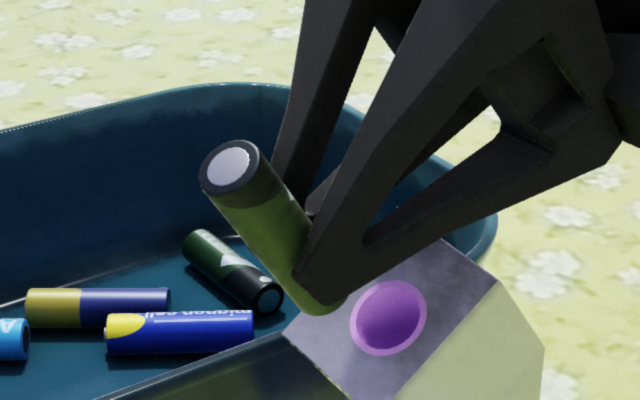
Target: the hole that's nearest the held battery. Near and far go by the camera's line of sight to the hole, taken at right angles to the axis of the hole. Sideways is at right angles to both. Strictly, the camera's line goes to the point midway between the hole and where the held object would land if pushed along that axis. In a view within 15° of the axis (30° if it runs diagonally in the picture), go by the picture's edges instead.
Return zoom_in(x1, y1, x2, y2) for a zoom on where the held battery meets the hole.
zoom_in(220, 130, 490, 400)
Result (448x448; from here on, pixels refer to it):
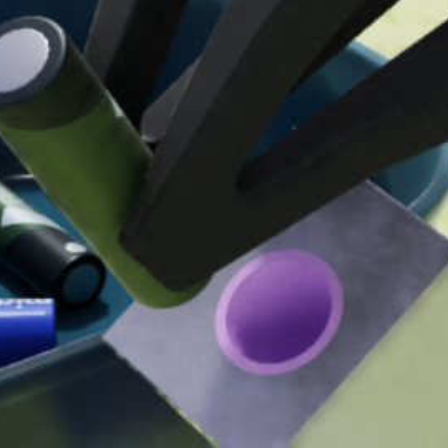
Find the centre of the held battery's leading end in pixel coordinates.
(177, 272)
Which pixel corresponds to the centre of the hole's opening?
(278, 311)
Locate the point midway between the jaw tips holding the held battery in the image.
(108, 244)
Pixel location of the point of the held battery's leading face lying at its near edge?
(201, 299)
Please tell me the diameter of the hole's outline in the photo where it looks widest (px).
114
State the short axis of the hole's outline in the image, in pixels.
95
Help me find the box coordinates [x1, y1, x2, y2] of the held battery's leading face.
[135, 233, 219, 312]
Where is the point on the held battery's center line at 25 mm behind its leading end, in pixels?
(101, 174)
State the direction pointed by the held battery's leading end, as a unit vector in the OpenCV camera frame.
[0.39, 0.56, 0.73]
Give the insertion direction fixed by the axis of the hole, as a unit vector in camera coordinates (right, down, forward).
[0.41, 0.50, 0.76]
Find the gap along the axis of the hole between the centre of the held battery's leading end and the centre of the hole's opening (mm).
16.0
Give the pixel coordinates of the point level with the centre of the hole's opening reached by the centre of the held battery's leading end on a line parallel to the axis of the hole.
(222, 321)
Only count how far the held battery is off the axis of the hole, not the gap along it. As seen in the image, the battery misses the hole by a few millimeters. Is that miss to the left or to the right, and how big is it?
To the left, 6.9 mm
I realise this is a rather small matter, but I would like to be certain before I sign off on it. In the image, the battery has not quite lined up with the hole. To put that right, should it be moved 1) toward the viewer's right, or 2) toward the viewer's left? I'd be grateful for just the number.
1
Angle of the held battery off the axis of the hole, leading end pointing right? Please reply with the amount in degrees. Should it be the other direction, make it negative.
-3
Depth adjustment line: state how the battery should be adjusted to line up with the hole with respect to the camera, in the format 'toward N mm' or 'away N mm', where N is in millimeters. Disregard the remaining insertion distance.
toward 5.2 mm
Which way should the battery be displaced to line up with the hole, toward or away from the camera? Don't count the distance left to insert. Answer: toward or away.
toward
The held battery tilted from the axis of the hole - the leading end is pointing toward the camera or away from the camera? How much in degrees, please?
3° toward
